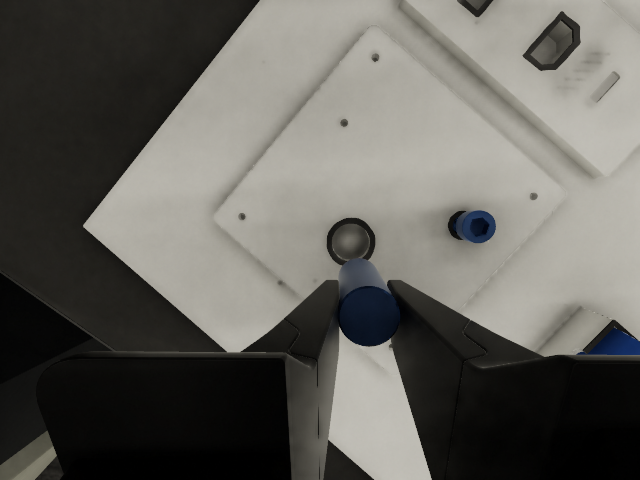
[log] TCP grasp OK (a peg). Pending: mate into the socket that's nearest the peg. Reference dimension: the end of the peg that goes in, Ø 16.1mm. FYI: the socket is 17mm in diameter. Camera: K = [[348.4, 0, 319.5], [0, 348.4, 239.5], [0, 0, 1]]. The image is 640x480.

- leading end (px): [358, 277]
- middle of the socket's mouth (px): [350, 242]
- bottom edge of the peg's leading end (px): [358, 297]
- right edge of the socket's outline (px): [370, 242]
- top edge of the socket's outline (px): [350, 223]
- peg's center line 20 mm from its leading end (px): [361, 289]
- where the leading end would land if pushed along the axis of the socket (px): [356, 270]
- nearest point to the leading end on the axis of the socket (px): [352, 246]
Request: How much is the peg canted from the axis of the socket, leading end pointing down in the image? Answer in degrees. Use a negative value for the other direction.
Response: -1
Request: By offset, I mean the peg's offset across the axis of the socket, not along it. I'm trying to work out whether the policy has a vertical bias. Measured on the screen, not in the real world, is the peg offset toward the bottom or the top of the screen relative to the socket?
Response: Bottom
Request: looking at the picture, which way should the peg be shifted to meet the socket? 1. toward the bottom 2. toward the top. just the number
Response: 2
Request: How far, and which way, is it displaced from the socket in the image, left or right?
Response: 2.5 mm right
